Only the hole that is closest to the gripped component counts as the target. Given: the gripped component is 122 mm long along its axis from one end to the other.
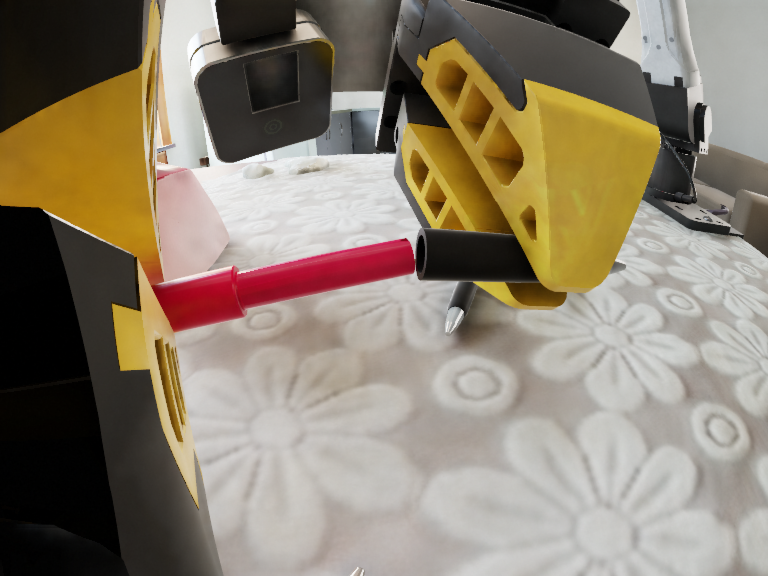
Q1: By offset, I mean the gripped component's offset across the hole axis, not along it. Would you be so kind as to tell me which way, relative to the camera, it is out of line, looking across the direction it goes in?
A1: Away from the camera
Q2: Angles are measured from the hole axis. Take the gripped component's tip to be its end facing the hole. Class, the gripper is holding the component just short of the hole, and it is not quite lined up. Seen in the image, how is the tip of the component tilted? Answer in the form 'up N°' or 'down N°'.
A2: up 13°
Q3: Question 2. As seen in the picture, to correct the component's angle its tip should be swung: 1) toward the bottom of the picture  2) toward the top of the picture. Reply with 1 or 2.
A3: 1
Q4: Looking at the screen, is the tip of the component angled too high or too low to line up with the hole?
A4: Too high
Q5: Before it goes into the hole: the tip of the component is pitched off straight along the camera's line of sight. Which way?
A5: Away from the lens
